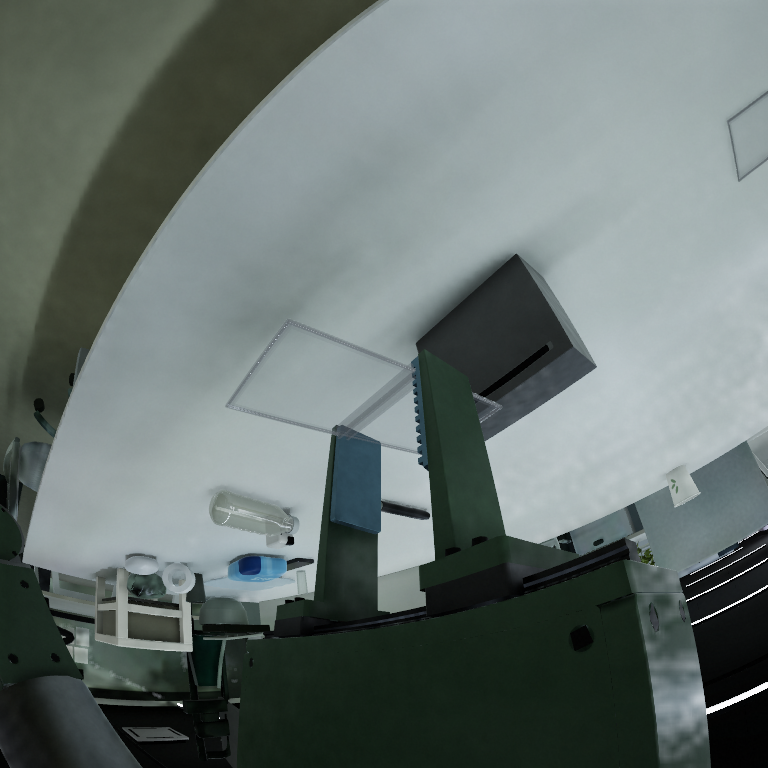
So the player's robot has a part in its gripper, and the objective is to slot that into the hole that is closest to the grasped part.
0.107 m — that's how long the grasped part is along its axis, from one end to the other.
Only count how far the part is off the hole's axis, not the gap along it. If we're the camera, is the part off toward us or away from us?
away from us
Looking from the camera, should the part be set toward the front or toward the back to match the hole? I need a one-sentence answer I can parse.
It should be set toward the front.
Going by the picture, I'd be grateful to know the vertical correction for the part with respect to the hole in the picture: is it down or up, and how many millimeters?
Up, 32 mm
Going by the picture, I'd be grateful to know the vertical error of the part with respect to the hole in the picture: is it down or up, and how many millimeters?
Down, 32 mm
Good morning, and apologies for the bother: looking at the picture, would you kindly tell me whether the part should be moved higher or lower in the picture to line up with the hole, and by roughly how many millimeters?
Higher, by 32 mm
